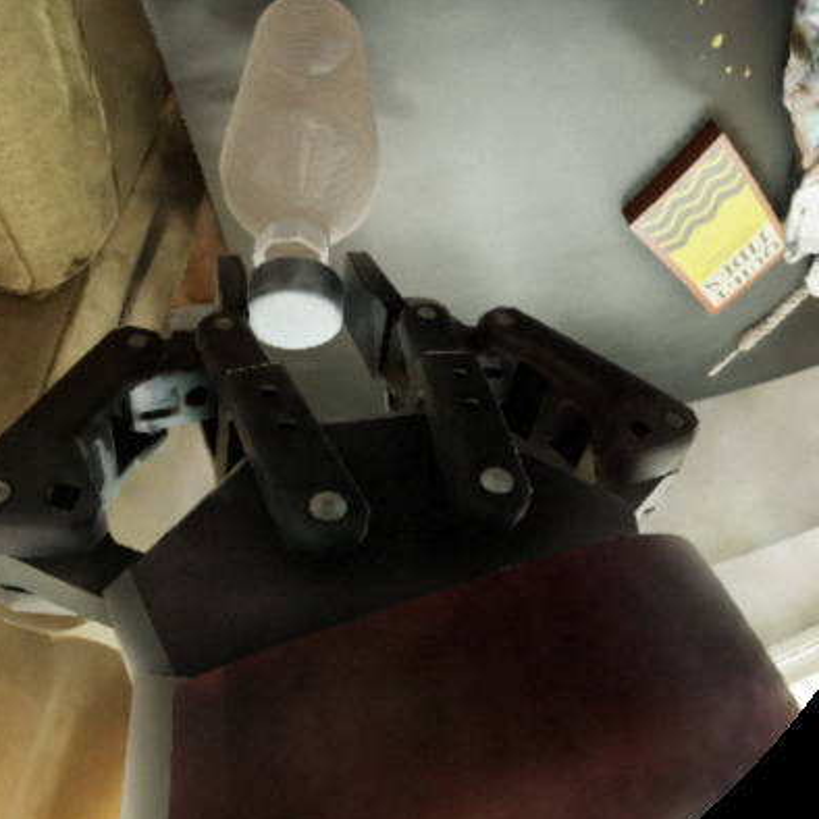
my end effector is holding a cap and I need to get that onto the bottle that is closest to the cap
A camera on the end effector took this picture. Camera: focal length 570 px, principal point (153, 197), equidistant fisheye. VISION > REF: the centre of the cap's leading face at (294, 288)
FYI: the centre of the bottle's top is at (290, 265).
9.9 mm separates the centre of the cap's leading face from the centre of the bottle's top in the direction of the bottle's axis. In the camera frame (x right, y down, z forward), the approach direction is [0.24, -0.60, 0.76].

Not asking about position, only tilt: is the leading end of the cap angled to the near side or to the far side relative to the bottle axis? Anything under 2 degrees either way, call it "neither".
near side

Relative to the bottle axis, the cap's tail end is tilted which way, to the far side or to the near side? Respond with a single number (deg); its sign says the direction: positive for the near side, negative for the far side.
-5

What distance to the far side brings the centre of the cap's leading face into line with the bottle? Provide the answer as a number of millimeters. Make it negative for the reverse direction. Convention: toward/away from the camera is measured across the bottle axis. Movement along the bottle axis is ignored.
0.1
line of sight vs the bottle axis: 44 degrees
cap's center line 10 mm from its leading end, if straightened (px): (292, 313)
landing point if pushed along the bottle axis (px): (296, 266)
